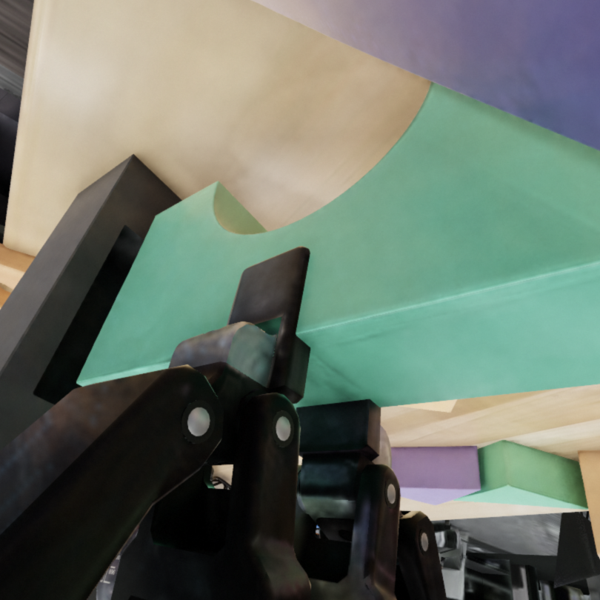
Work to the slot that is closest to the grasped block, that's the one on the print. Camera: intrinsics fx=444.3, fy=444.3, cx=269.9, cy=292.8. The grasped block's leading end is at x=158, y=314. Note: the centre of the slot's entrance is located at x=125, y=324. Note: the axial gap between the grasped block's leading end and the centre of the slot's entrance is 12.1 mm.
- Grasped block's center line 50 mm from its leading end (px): x=257, y=281
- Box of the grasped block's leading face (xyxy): [74, 214, 215, 427]
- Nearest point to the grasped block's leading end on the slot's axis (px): x=144, y=317
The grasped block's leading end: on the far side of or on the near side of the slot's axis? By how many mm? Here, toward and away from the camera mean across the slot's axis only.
Far side, 7 mm
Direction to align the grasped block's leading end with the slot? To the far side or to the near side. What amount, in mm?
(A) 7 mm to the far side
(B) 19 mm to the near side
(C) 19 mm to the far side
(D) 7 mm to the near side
D
